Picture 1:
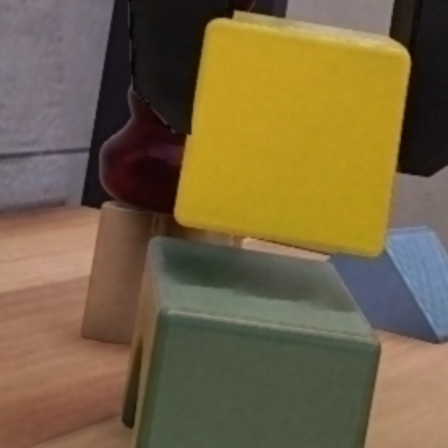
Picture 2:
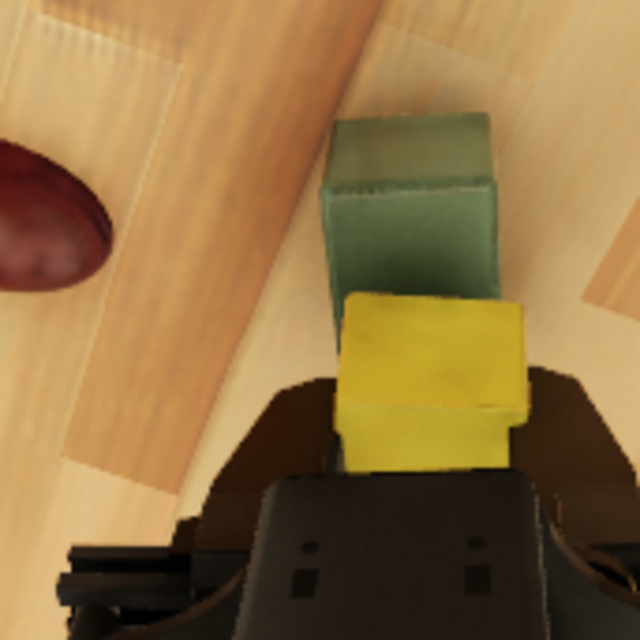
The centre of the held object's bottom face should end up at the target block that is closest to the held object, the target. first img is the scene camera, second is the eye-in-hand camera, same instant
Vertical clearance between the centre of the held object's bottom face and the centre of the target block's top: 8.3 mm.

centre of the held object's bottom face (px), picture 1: (281, 227)
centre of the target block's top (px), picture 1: (256, 281)
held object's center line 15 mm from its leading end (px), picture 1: (298, 125)
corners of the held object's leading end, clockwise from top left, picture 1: (188, 197), (380, 229), (382, 260), (171, 225)
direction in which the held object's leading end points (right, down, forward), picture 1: [-0.17, 0.98, 0.08]
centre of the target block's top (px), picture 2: (418, 338)
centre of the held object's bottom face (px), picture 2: (430, 365)
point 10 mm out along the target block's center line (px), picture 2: (417, 372)
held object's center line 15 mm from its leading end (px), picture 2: (429, 421)
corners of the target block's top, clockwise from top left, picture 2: (317, 190), (498, 181), (506, 464), (351, 470)
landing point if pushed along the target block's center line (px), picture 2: (430, 337)
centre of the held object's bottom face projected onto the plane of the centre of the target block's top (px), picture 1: (271, 283)
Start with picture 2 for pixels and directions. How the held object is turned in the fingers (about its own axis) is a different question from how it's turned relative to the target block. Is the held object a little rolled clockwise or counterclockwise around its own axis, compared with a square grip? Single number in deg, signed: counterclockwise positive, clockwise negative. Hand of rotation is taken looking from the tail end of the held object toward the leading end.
-7
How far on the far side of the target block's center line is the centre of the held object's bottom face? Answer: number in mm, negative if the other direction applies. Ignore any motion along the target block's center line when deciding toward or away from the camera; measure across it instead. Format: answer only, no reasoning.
-0.2
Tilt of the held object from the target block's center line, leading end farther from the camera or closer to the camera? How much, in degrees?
1° closer
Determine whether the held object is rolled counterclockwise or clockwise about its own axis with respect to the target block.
clockwise
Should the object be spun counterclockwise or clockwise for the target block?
Counterclockwise
